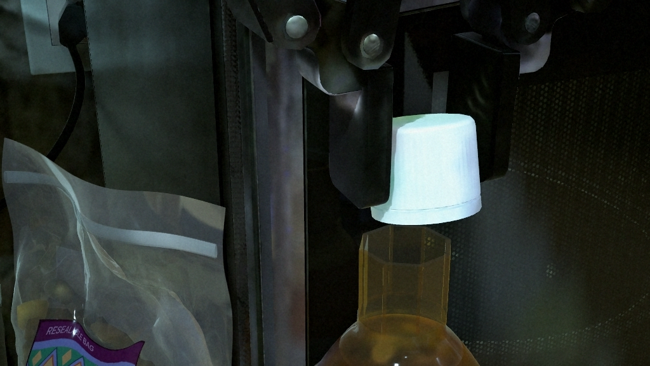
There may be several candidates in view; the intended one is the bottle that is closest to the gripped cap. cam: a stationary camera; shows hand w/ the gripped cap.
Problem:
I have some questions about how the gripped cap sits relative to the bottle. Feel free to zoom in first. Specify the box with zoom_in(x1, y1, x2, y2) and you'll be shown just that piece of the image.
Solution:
zoom_in(320, 50, 570, 300)
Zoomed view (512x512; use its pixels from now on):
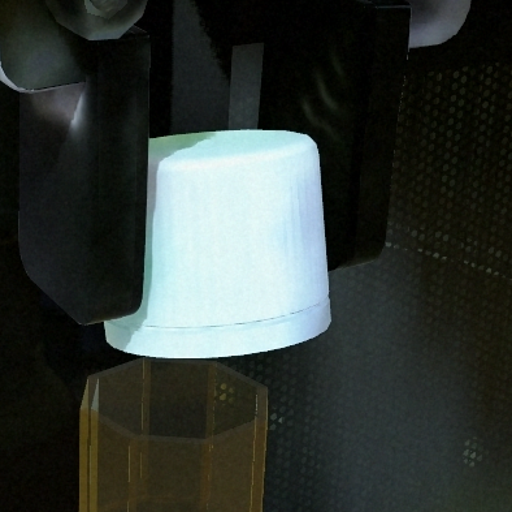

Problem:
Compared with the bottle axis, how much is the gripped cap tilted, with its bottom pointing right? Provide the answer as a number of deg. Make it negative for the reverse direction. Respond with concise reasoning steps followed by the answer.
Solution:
Bottom at (217, 329)
20 mm back along its center line: (205, 180)
If it were straight, that would be at (223, 186)
The difference has a component of 18.4 px left
At about 7.78 px/mm, that's 18.4 / 7.78 = 2.4 mm
Its tail end leans asin(2.4 / 20) = 7° that way, so its bottom points right
=> 7

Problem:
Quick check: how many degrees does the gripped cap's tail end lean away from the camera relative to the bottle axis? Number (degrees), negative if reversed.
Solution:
11

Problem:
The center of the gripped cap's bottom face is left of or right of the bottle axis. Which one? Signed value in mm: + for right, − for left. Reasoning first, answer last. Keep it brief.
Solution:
Bottom at (217, 329), bottle at (174, 397)
Gap along the axis ≈ 7.1 mm
Pushed straight on, it lands at (214, 377)
Its miss has a component of 39.2 px right
Scale that way ≈ 7.56 px/mm
Offset = 39.2 / 7.56 = 5.2 mm
=> 5.2

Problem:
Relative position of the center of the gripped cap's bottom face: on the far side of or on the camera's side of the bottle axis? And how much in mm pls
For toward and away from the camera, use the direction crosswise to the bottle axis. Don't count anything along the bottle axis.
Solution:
6.7 mm to the far side

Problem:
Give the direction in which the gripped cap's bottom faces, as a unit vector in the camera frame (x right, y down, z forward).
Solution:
[0.10, 0.98, 0.19]

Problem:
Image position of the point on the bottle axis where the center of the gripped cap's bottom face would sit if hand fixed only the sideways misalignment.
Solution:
(176, 348)

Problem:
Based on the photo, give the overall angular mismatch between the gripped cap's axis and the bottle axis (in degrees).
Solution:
13
